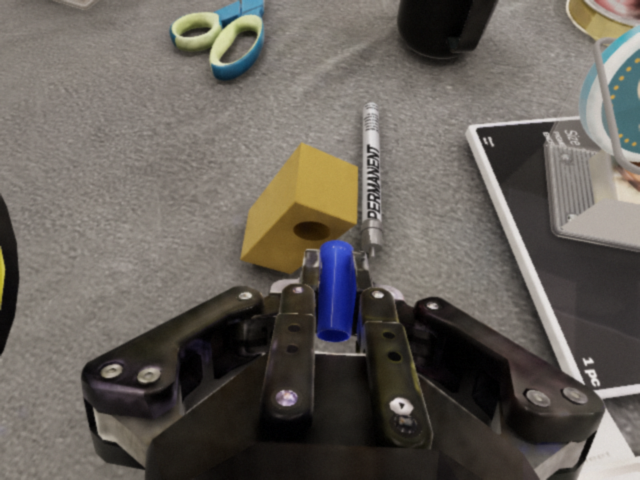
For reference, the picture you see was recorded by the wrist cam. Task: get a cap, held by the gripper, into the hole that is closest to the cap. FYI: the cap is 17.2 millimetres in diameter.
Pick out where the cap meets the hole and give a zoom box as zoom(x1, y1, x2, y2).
zoom(250, 200, 430, 380)
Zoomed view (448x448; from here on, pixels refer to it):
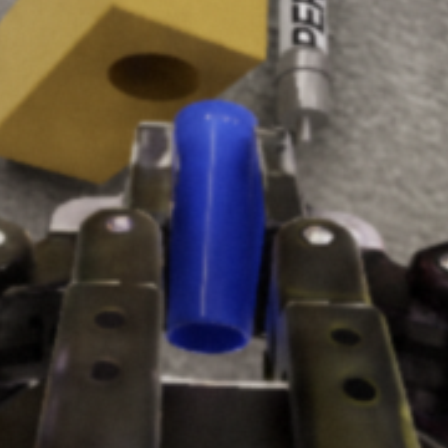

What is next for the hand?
Swing the cap's rear end 6° away from the camera, pivoting on its leading end. Shift the cap 13 mm left. Then guide it straight in.
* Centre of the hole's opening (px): (154, 78)
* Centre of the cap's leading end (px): (215, 122)
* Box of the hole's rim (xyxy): [107, 53, 201, 101]
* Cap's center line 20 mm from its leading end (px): (212, 210)
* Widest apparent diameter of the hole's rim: 94 px
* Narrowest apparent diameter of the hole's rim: 47 px
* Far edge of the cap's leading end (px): (213, 145)
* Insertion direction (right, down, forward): [0.06, -0.87, 0.49]
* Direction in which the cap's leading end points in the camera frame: [0.06, -0.81, 0.58]
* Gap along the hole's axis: 10 mm
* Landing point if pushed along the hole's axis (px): (217, 81)
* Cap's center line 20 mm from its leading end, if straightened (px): (211, 215)
